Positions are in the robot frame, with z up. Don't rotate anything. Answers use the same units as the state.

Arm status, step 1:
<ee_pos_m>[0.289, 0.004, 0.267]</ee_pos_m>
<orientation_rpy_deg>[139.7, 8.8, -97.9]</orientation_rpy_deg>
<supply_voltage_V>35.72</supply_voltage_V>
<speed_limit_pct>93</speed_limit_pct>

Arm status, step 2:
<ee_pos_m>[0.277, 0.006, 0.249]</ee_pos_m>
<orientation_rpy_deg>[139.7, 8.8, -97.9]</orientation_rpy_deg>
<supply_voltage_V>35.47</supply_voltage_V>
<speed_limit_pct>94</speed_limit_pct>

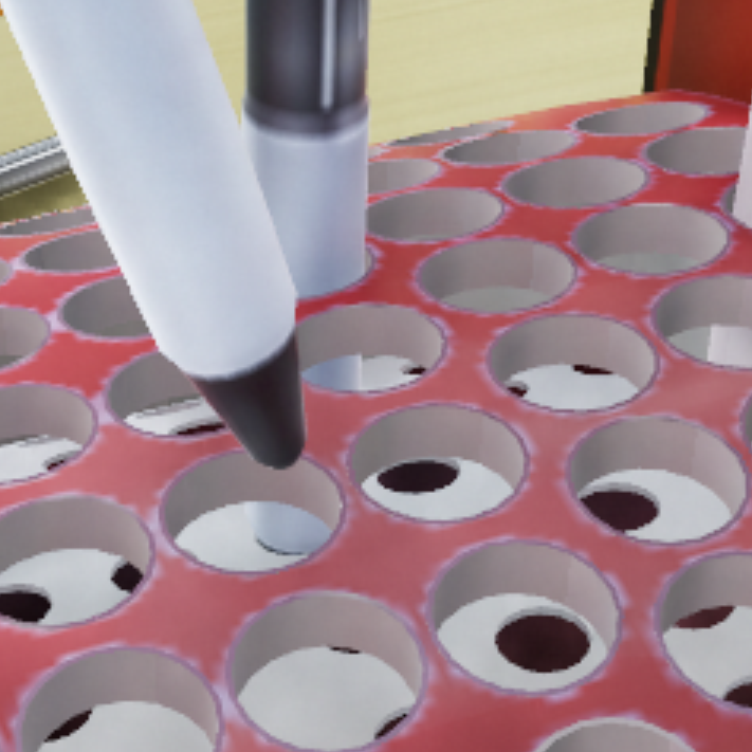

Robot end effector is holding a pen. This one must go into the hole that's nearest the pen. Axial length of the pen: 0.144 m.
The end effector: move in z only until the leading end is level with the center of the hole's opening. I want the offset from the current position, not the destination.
[0.000, 0.000, -0.003]

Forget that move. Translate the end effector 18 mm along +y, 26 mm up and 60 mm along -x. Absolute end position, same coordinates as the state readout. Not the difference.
[0.217, 0.024, 0.275]

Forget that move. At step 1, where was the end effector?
[0.289, 0.004, 0.267]
